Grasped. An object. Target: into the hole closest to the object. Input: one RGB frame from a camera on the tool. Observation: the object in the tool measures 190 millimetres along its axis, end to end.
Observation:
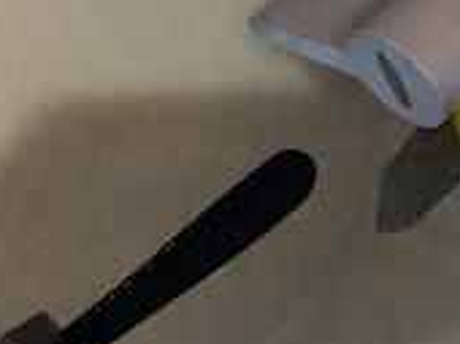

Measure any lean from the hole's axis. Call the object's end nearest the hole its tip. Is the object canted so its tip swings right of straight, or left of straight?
Right

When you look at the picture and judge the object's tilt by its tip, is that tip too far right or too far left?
The tip is too far right.

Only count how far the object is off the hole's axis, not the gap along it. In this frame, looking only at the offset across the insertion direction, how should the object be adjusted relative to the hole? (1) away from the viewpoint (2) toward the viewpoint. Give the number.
1

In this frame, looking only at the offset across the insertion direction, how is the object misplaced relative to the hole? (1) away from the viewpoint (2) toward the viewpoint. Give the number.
2
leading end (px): [312, 160]
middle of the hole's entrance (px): [394, 80]
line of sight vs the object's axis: 75 degrees
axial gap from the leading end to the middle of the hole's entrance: 35 mm
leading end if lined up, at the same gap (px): [311, 163]
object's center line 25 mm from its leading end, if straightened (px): [246, 223]
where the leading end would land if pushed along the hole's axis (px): [396, 76]
